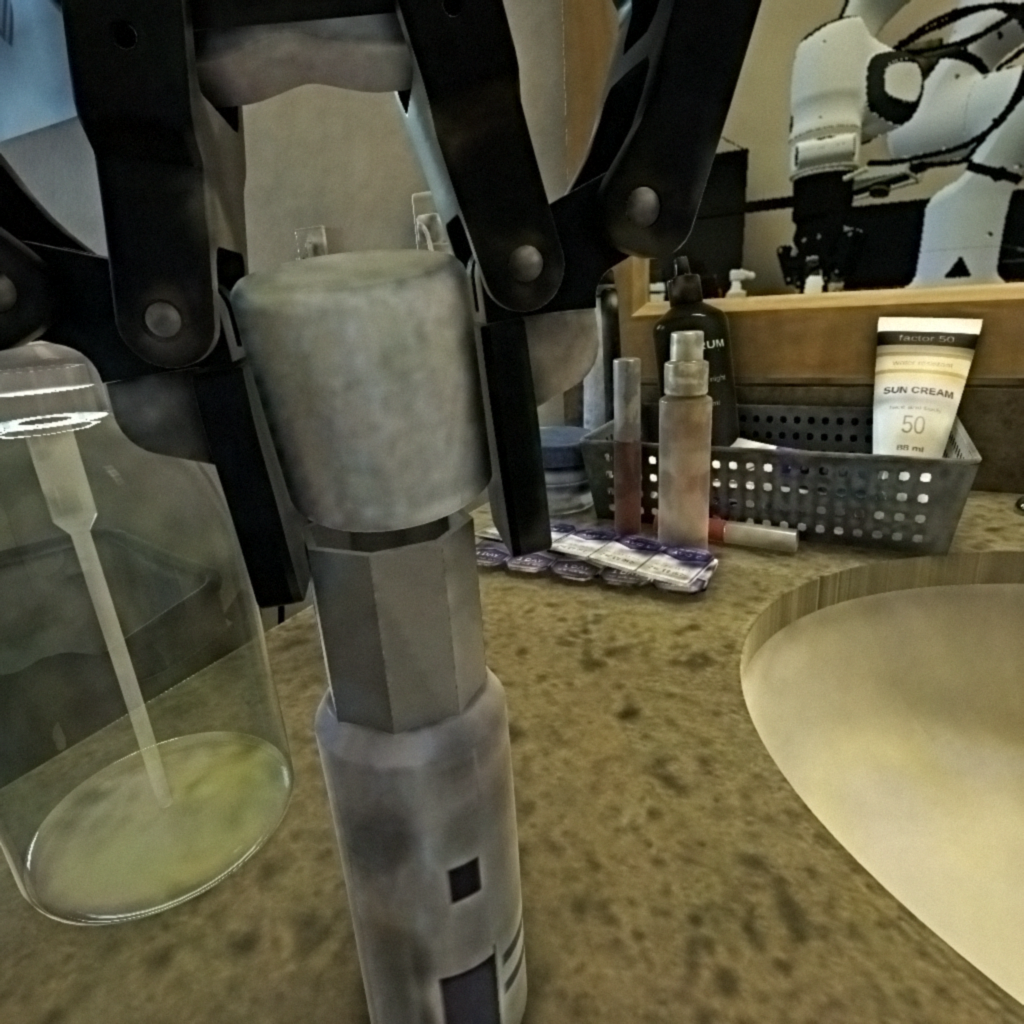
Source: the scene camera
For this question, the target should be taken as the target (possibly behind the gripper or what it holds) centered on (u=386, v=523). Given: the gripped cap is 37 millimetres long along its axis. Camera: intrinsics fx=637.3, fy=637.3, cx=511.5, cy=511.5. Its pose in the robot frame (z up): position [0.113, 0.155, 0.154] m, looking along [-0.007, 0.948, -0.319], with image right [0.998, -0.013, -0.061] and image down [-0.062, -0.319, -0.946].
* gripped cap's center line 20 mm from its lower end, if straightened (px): (381, 368)
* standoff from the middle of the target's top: 0.60 cm
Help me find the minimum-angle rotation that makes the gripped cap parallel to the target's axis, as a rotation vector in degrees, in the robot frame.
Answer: [-13, 1, 0]
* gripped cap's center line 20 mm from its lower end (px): (373, 375)
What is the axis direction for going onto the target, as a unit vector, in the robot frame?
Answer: [0.00, 0.00, -1.00]
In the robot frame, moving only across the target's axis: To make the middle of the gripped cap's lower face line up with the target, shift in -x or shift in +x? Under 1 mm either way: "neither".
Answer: -x
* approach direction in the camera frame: [0.06, 0.95, 0.32]
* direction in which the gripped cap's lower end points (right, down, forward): [0.08, 0.85, 0.52]
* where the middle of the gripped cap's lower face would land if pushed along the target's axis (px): (399, 515)
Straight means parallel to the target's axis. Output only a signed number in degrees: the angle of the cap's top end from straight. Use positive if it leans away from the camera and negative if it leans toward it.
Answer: -12
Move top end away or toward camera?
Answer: away
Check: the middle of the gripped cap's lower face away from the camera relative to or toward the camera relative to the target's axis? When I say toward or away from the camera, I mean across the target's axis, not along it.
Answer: away
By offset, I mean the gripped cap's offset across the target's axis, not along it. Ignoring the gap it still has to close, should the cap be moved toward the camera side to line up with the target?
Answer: Yes
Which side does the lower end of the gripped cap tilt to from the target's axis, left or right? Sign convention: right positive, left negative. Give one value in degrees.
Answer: 4
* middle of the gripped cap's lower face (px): (395, 483)
